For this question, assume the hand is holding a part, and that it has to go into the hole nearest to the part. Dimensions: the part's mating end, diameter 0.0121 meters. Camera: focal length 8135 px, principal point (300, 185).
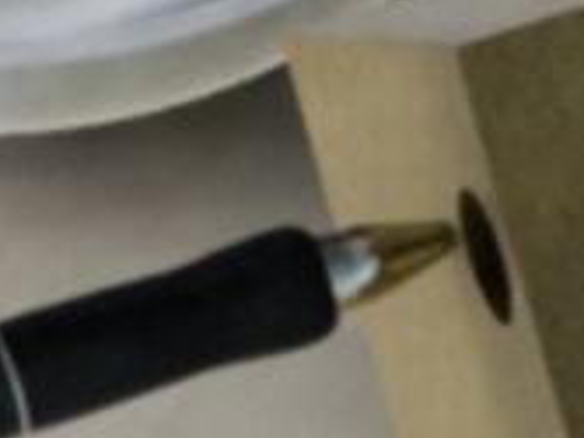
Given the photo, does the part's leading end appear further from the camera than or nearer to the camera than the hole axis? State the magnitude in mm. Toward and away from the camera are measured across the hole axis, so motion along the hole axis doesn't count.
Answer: 9.8 mm further
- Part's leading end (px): (453, 234)
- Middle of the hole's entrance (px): (485, 256)
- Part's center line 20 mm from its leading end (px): (262, 296)
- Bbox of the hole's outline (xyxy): [458, 187, 512, 326]
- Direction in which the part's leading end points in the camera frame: [0.93, -0.30, 0.19]
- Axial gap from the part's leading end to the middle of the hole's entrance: 0.2 mm
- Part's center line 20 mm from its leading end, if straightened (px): (262, 294)
